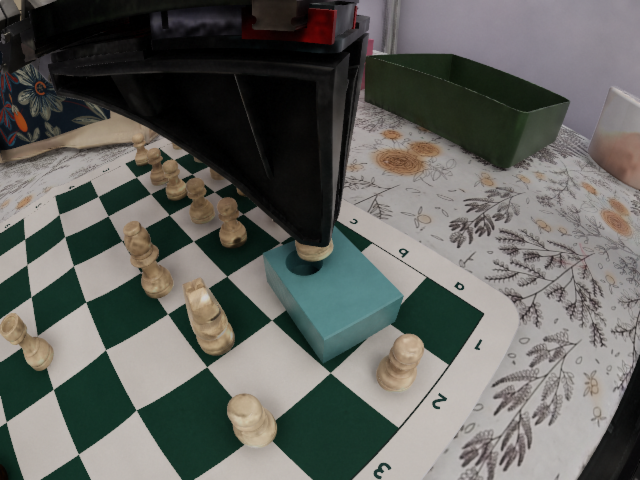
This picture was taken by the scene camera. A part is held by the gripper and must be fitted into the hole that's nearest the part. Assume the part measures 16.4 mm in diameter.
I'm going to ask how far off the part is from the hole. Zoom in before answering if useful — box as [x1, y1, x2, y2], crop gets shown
[260, 200, 370, 310]
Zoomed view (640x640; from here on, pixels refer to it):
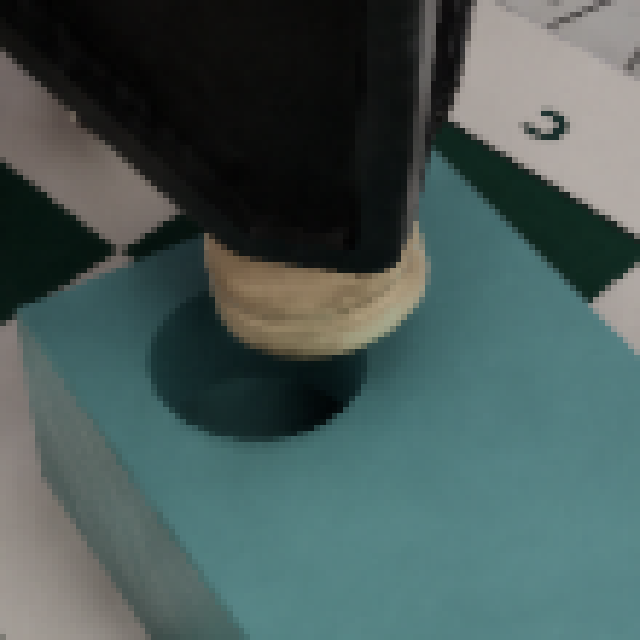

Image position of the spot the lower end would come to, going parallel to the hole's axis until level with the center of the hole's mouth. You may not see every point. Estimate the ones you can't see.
(321, 333)

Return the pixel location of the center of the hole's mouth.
(257, 357)

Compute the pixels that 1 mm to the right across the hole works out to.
12.9

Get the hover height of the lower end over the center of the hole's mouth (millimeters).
5

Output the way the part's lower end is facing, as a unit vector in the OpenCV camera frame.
[0.16, 0.74, 0.65]

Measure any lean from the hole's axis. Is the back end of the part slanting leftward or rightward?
It slants leftward.

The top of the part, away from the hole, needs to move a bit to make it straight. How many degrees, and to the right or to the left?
10° to the right

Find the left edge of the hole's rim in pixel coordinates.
(147, 358)

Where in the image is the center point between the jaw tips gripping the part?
(228, 164)

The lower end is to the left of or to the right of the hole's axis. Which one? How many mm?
5 mm right

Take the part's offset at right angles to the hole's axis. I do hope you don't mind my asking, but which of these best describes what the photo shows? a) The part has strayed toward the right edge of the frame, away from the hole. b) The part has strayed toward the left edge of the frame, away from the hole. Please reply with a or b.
a

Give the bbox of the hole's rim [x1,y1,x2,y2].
[148, 280, 368, 440]

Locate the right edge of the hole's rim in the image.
(368, 356)

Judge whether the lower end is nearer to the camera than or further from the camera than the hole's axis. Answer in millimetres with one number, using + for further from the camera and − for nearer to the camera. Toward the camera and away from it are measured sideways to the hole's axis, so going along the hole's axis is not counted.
3

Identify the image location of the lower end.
(321, 285)

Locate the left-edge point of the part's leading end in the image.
(216, 300)

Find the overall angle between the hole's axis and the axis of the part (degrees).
10
